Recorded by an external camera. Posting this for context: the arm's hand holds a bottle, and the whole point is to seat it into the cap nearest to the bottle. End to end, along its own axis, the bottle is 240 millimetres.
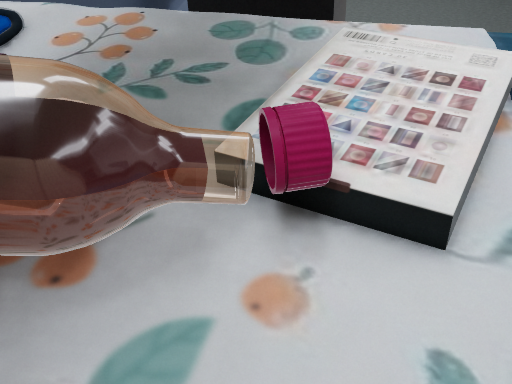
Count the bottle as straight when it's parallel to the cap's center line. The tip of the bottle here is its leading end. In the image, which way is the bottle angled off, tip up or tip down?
Tip down
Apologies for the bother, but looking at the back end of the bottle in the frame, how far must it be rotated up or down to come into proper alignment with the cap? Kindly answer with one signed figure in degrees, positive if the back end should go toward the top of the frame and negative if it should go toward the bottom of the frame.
-12°
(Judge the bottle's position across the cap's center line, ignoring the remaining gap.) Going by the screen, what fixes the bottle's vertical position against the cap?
Bring it higher
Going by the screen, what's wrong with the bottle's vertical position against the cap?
It's low
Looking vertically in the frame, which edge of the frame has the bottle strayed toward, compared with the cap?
The bottom edge
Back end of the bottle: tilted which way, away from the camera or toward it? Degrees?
Toward the camera, 8°
